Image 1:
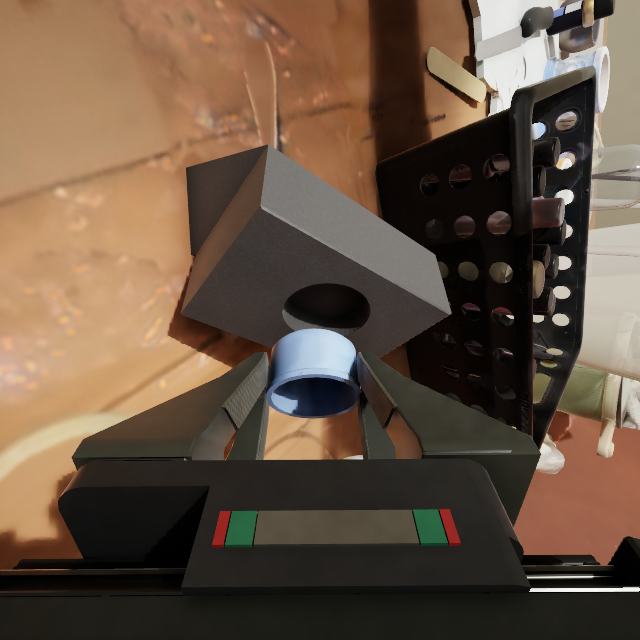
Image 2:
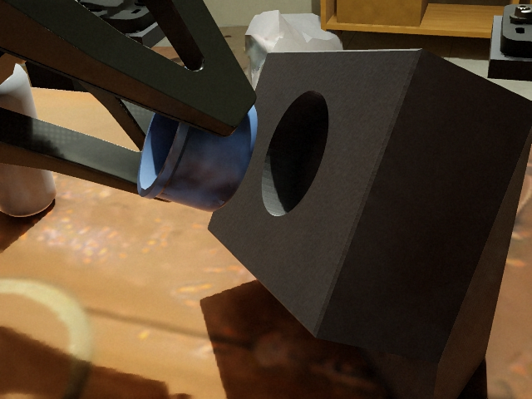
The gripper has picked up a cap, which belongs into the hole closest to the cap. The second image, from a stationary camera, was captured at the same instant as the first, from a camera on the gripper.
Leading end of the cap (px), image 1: (313, 350)
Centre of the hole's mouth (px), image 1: (326, 313)
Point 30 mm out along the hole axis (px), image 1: (328, 380)
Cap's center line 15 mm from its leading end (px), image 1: (313, 385)
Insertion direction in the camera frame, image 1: [-0.01, -0.80, 0.61]
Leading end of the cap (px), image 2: (232, 155)
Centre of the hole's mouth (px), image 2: (292, 152)
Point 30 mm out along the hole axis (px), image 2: (190, 117)
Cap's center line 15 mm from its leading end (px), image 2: (179, 137)
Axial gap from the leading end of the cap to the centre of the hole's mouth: 15.3 mm
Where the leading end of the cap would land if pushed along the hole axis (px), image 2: (282, 172)
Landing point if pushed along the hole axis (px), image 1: (313, 318)

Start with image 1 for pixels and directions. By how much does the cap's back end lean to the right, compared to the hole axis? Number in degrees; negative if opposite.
+0.4

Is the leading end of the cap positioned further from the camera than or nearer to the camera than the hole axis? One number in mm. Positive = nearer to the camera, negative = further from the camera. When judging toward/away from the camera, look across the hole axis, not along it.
-3.4

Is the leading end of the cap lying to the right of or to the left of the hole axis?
Left

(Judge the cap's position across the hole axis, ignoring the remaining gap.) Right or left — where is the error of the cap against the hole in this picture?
Left

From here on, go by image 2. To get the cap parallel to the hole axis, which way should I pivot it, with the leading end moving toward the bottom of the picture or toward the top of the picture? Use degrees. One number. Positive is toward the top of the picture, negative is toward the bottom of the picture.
+0.6
